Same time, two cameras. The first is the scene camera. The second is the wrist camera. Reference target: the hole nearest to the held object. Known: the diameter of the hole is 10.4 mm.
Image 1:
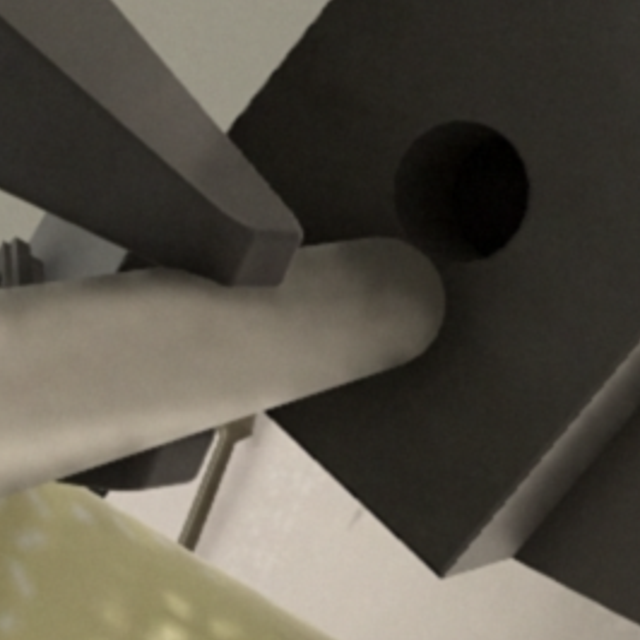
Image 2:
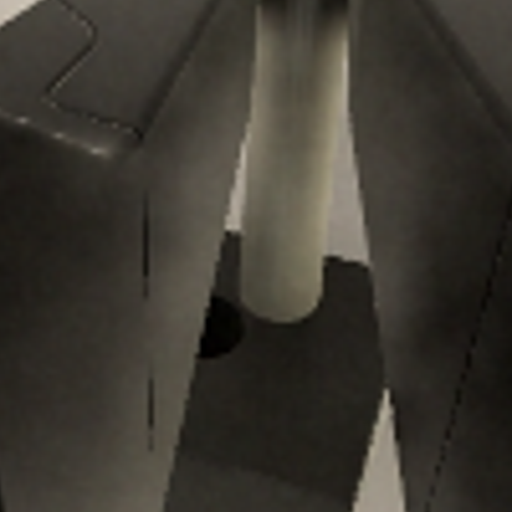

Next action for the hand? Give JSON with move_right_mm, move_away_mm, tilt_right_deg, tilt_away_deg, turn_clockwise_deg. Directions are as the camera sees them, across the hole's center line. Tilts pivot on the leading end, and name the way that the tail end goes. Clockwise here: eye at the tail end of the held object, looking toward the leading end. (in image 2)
{"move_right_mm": -9.0, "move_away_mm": 0.3, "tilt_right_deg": -1, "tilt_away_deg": -6, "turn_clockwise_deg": 0}
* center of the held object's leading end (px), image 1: (385,301)
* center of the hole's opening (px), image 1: (460,191)
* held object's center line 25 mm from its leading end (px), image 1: (288,323)
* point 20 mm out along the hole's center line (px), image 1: (367,180)
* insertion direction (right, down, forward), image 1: [0.30, 0.04, 0.95]
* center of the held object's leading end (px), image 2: (278,299)
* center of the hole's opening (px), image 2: (201,325)
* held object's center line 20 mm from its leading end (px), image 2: (290,153)
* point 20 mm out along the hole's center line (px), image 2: (201,199)
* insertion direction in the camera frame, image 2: [0.00, 0.78, 0.62]
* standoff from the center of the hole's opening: 5.4 mm
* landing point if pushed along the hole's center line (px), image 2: (276,330)
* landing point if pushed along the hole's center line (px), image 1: (409,301)
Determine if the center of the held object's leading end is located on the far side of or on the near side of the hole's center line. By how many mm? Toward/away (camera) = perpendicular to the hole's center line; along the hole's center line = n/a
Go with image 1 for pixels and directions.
3.5 mm to the far side
